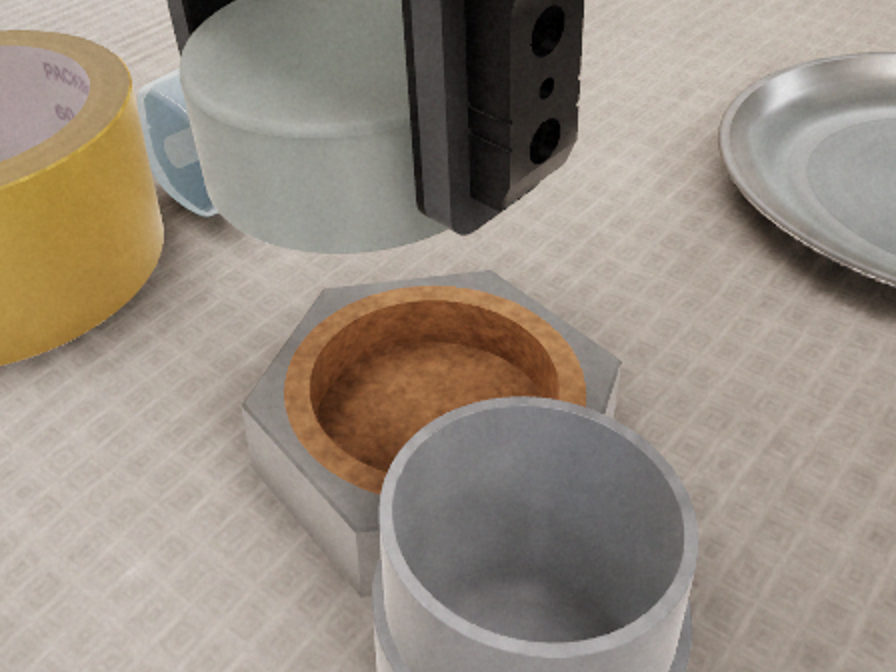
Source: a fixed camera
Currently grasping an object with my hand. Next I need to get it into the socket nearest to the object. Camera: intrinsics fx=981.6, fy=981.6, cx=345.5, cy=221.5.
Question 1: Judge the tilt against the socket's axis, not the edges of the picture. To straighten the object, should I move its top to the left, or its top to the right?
Top to the right
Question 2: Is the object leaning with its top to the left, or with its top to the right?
Top to the left
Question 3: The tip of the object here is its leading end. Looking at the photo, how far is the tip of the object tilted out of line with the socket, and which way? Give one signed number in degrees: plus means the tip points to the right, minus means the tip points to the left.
3°
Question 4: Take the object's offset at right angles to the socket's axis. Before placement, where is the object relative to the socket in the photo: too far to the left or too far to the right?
It's too far to the left.
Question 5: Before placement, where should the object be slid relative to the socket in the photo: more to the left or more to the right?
It should be slid more to the right.
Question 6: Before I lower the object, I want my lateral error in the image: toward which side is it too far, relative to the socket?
The left.
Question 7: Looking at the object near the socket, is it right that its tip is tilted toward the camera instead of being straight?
No
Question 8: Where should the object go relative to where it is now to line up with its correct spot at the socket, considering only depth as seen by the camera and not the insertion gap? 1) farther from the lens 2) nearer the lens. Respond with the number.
1
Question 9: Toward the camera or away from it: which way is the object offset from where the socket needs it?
Toward
